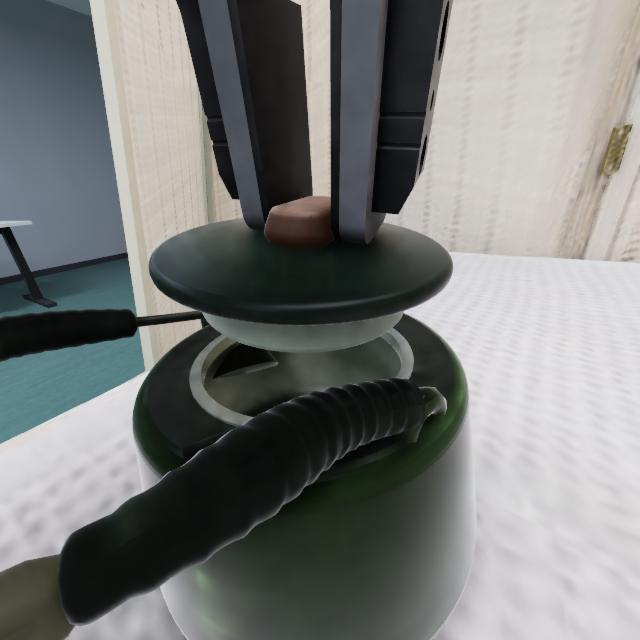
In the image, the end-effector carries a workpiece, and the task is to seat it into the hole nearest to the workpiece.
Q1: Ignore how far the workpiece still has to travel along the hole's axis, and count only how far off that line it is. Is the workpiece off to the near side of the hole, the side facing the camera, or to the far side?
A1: near

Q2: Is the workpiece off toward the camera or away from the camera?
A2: toward the camera

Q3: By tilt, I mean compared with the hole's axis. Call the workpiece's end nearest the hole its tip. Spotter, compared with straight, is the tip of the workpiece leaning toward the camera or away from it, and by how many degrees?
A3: Away from the camera, 6°

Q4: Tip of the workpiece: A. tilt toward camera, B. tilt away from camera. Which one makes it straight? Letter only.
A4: A

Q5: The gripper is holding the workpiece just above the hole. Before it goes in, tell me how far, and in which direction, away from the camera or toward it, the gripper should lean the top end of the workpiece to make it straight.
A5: 6 degrees, away from the camera

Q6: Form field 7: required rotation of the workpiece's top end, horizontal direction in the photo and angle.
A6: Left, 4°

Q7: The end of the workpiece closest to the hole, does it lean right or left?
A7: It leans left.

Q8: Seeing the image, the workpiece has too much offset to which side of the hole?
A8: The right

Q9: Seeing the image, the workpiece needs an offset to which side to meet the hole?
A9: The left
